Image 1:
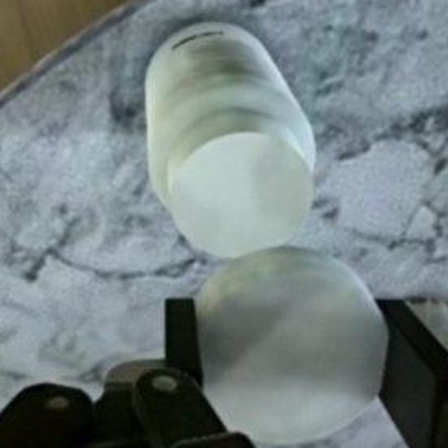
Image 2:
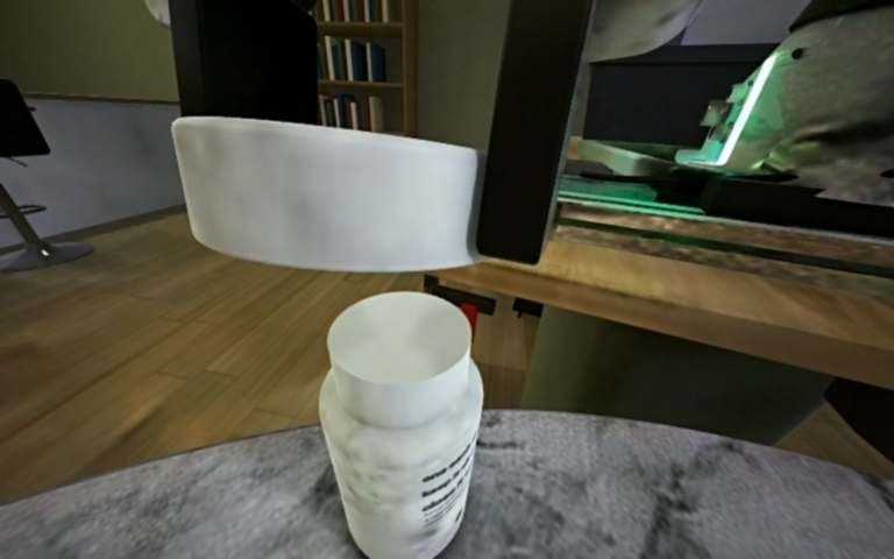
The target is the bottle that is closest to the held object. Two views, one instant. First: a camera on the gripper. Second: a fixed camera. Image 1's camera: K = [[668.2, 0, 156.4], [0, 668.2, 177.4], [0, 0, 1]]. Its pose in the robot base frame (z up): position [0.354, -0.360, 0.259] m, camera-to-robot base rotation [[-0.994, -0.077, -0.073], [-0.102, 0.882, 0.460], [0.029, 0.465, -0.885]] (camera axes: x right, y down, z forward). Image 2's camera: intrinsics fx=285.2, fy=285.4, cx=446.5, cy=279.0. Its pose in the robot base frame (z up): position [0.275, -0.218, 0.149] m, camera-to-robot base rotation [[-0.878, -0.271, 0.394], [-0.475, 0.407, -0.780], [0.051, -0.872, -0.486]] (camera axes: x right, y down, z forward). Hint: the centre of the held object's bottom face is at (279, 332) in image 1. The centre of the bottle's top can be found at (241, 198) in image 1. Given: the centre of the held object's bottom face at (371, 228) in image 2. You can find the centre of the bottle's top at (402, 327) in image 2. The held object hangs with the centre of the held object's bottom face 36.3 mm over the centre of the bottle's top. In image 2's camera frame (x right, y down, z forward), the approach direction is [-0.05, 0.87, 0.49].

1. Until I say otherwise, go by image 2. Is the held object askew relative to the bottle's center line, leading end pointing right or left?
left
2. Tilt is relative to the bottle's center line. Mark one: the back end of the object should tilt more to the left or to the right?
left
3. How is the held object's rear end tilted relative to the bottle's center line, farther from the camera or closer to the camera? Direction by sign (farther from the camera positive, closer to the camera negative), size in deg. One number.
8.0
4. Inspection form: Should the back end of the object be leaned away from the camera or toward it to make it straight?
The back end should be leaned 8.0° toward the camera.
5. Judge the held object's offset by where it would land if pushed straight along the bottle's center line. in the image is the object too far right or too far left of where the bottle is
too far left
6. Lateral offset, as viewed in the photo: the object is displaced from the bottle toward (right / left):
Left
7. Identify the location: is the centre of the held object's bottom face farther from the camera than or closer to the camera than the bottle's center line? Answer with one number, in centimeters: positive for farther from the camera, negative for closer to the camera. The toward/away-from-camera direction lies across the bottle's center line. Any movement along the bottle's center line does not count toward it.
-1.7
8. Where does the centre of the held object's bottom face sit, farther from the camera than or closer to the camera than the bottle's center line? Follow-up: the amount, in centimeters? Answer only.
closer, 1.7 cm
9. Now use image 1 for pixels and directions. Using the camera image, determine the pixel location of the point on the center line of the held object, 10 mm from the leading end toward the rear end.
(287, 355)
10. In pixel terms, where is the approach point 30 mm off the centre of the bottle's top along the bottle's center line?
(259, 259)
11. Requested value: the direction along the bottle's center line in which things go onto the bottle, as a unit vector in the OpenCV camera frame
[-0.03, -0.47, 0.88]
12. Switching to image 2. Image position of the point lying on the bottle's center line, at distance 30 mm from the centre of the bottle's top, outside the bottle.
(398, 229)
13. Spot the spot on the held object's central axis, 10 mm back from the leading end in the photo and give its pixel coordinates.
(372, 166)
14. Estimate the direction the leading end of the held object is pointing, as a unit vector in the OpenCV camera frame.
[-0.10, 0.93, 0.35]
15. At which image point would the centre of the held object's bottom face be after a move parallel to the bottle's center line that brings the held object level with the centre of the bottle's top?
(383, 376)
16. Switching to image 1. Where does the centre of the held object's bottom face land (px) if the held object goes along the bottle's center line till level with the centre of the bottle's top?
(256, 249)
